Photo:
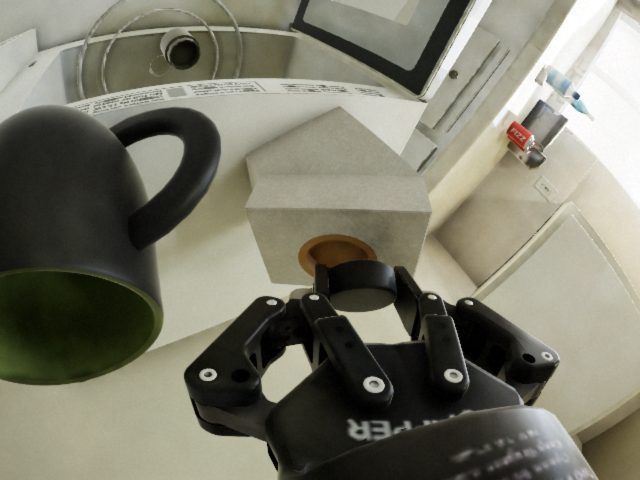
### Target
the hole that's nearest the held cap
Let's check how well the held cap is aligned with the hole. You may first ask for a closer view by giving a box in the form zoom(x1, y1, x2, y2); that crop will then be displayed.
zoom(300, 150, 500, 350)
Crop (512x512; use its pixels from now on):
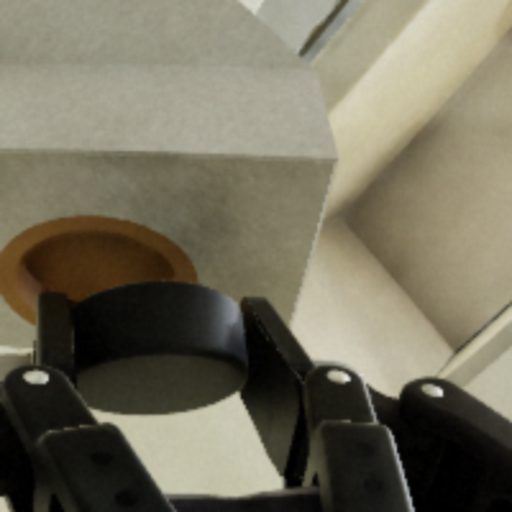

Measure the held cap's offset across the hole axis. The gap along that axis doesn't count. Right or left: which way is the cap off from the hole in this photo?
It's off to the right.

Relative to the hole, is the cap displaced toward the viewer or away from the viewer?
Toward the viewer

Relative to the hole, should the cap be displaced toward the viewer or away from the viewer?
Away from the viewer

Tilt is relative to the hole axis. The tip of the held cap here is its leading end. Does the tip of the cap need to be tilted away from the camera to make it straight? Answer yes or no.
yes

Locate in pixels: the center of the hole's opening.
(96, 286)

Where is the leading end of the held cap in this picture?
(152, 321)

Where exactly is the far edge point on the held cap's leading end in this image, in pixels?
(145, 356)

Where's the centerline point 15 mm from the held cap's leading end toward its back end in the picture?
(155, 379)

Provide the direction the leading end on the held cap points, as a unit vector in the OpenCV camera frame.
[0.02, -0.84, 0.55]

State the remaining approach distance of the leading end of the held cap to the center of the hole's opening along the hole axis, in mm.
18 mm

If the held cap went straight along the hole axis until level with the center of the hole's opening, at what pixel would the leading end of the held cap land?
(154, 264)

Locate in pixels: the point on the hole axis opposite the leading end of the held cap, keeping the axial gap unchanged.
(90, 341)

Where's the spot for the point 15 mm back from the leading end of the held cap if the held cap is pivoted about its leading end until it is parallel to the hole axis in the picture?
(149, 374)
